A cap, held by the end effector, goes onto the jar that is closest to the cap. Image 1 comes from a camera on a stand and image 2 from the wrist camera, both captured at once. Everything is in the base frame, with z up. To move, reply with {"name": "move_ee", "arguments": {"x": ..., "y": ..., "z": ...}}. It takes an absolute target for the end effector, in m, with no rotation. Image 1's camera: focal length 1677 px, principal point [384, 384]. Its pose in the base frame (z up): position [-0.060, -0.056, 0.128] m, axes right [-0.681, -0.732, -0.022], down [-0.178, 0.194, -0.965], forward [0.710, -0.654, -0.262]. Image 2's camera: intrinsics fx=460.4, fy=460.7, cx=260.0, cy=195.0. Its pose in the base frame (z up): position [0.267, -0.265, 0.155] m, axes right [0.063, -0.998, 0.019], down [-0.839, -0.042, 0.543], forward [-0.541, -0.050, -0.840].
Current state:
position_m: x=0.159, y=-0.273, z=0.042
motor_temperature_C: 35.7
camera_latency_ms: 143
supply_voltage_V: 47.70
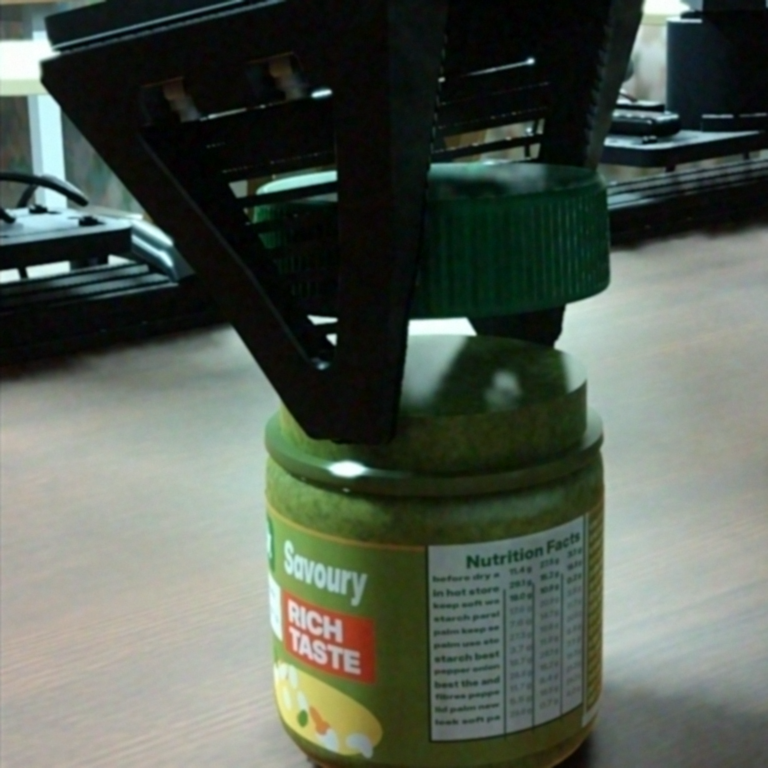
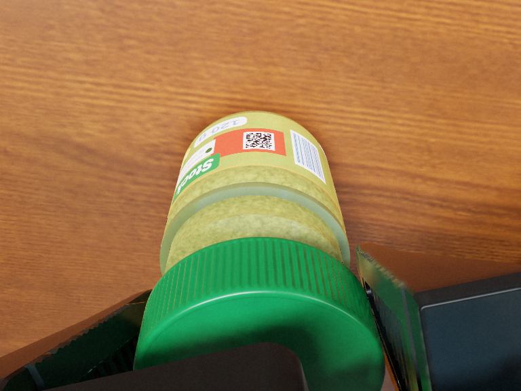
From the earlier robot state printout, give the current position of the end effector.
x=0.159, y=-0.273, z=0.042
